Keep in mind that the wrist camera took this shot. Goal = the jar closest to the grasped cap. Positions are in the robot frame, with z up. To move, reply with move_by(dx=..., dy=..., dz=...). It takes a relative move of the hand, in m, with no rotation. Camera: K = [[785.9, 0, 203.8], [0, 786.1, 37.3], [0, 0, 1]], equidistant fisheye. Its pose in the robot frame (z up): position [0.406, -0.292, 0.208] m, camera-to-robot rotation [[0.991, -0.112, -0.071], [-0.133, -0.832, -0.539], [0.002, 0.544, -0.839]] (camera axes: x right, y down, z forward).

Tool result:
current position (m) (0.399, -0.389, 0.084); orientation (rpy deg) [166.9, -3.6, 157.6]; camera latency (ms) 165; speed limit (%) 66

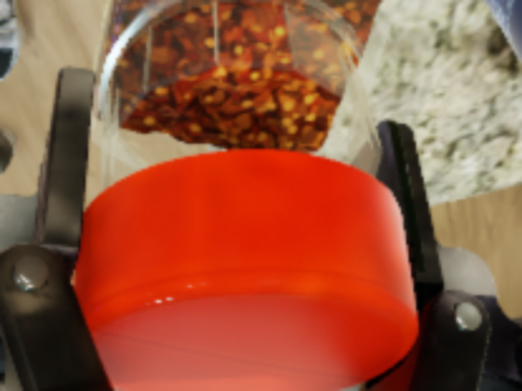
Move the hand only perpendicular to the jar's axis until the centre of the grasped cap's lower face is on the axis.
move_by(dx=0.001, dy=0.008, dz=0.000)
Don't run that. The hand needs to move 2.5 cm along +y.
move_by(dx=0.000, dy=0.025, dz=0.000)
